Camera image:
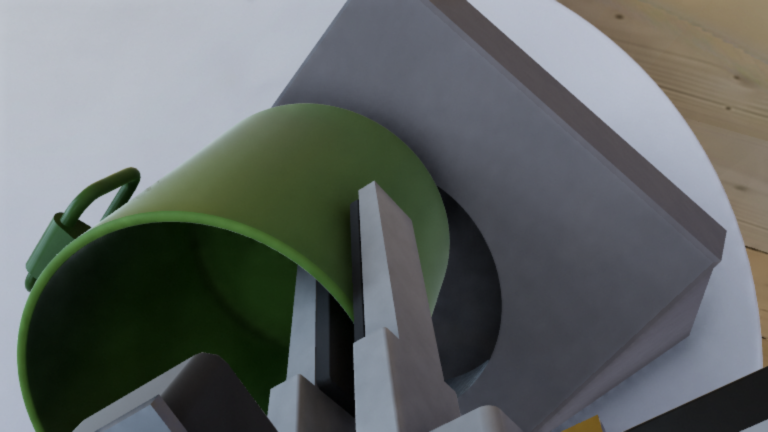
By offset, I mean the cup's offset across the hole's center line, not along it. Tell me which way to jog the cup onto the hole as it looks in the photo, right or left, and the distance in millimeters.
Right, 13.0 millimeters
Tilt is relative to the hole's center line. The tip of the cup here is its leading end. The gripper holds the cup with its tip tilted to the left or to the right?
The tip is tilted to the left.
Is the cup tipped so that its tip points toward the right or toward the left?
Its tip points toward the left.
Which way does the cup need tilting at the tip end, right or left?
Right
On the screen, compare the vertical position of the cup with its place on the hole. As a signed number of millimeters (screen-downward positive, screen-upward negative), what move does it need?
+18.9 mm
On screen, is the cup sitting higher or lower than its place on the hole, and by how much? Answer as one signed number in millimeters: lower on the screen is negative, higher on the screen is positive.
+18.9 mm
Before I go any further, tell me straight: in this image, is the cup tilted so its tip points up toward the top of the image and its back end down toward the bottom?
Yes
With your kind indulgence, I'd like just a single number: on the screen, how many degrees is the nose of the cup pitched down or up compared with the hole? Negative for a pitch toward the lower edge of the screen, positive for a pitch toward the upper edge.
+6.1°
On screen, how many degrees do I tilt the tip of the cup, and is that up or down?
6.1°, down
